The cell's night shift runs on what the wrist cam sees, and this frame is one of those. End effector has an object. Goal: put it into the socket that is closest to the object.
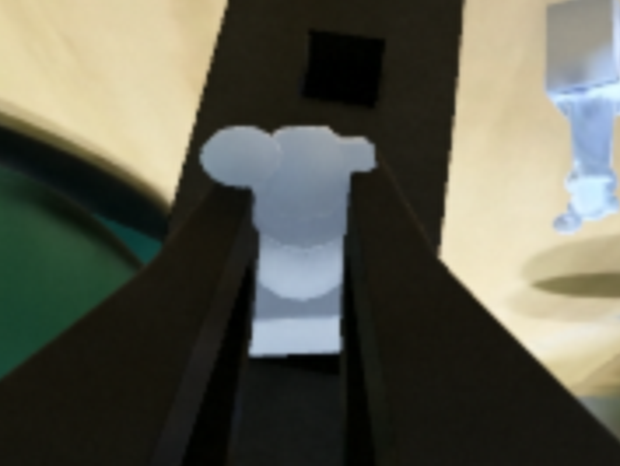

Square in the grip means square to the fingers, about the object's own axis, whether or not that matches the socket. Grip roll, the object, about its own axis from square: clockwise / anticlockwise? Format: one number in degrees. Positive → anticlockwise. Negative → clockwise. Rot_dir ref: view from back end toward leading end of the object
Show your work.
Across its leading end, its midline runs from (236, 297) to (359, 291)
Square in the fingers, that would run from (236, 291) to (359, 297)
So it's rolled about 6° anticlockwise
So: 6

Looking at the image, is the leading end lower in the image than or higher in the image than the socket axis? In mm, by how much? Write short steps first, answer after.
Leading end at (298, 294), socket at (297, 306)
Gap along the axis ≈ 0.9 mm
Pushed straight in, it lands at (298, 296)
Its miss has a component of 10.1 px toward the top of the picture
Scale that way ≈ 4.85 px/mm
Offset = 10.1 / 4.85 = 2.1 mm
So: 2.1 mm higher

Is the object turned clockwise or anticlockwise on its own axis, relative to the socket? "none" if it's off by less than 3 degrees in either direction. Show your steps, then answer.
Across its leading end, its midline runs from (236, 297) to (359, 291)
Matched to the socket, that would run from (237, 283) to (359, 304)
So it's rolled about 13° anticlockwise
So: Anticlockwise

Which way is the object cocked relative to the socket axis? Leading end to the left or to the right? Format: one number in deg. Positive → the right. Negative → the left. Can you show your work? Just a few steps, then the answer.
Leading end at (298, 294)
50 mm back along its center line: (302, 214)
If it were straight, that would be at (295, 209)
The difference has a component of 7.3 px to the right
At about 7.12 px/mm, that's 7.3 / 7.12 = 1.0 mm
Its back end leans asin(1.0 / 50) = 1° that way, so its leading end points to the left
So: -1

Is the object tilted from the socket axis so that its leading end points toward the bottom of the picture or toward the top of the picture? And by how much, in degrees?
1 degree up
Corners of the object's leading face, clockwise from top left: (235, 239), (355, 234), (364, 350), (237, 356)
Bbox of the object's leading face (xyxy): [235, 234, 364, 356]
